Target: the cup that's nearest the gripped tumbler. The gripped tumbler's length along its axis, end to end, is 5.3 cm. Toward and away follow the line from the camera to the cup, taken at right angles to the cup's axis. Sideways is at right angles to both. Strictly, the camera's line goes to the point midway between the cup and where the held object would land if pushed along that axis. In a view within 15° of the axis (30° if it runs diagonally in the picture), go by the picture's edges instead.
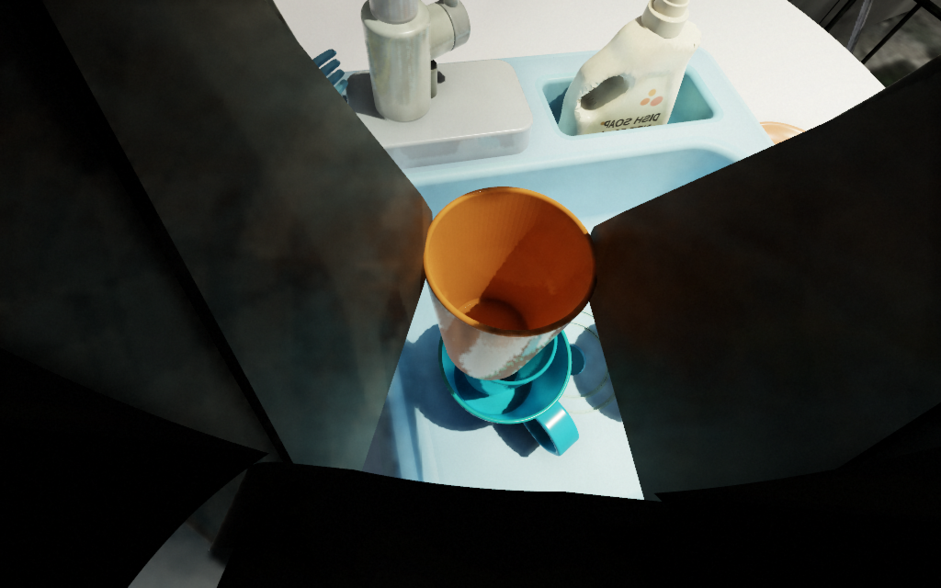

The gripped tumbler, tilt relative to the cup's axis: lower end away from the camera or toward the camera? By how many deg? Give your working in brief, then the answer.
Lower end at (487, 337)
50 mm back along its center line: (509, 259)
If it were straight, that would be at (514, 271)
The difference has a component of 10.0 px away from the camera
At about 3.73 px/mm, that's 10.0 / 3.73 = 2.7 mm
Its back end leans asin(2.7 / 50) = 3° that way, so its lower end points toward the camera
Answer: 3° toward
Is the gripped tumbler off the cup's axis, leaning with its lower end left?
No
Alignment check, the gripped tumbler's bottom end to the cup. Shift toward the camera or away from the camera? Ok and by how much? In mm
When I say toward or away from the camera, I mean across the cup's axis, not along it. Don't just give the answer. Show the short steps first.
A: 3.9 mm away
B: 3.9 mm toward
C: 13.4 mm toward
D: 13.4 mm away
Lower end at (487, 337), cup at (508, 334)
Gap along the axis ≈ 23.6 mm
Pushed straight in, it lands at (480, 356)
Its miss has a component of 31.6 px toward the camera
Scale that way ≈ 2.36 px/mm
Offset = 31.6 / 2.36 = 13.4 mm
Answer: D
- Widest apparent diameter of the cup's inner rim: 94 px
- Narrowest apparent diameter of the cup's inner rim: 86 px
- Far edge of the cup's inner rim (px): (525, 296)
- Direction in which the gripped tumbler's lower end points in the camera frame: [-0.07, 0.47, 0.88]
